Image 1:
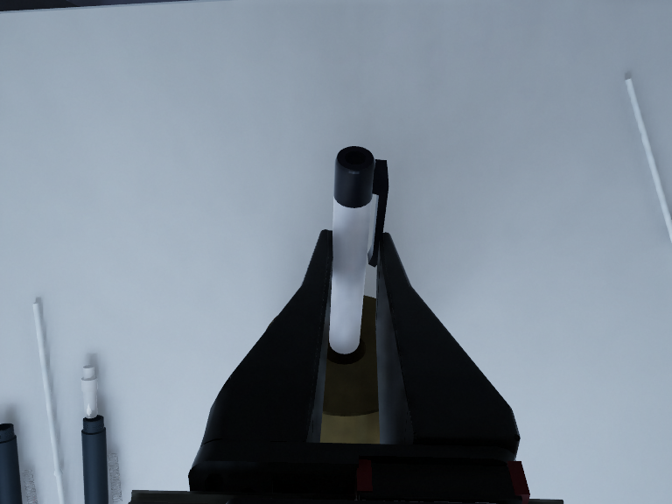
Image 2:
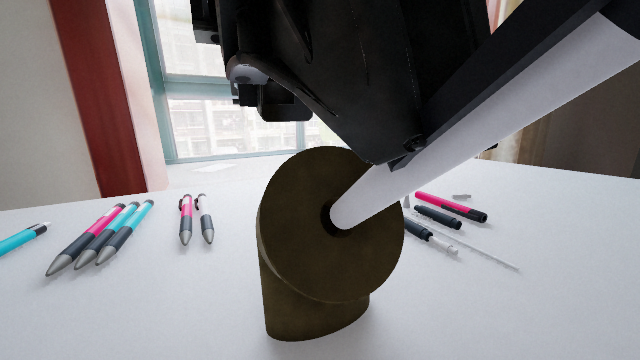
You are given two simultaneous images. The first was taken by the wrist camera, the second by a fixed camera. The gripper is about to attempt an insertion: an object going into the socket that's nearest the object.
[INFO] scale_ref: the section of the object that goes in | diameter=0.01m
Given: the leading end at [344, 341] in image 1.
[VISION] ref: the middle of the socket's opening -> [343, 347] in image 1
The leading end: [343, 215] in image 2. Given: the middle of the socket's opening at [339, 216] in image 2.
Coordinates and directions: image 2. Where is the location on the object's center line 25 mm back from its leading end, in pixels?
[379, 187]
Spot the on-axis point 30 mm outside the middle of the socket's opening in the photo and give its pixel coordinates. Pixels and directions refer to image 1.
[346, 280]
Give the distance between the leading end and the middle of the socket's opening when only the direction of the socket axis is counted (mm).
3.1
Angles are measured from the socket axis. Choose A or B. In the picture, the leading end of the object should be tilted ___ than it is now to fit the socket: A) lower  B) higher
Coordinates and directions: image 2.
B
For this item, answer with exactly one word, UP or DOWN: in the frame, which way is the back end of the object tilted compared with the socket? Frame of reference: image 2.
UP
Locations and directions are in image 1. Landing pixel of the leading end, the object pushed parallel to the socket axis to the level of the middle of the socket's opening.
[343, 348]
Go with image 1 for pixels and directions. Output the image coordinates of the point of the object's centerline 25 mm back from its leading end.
[347, 294]
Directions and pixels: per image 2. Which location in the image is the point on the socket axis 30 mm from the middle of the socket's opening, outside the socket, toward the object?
[389, 200]
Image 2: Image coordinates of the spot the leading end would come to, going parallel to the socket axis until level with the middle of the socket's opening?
[339, 216]
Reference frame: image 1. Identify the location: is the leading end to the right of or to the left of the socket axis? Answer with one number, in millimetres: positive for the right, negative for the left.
+0.1
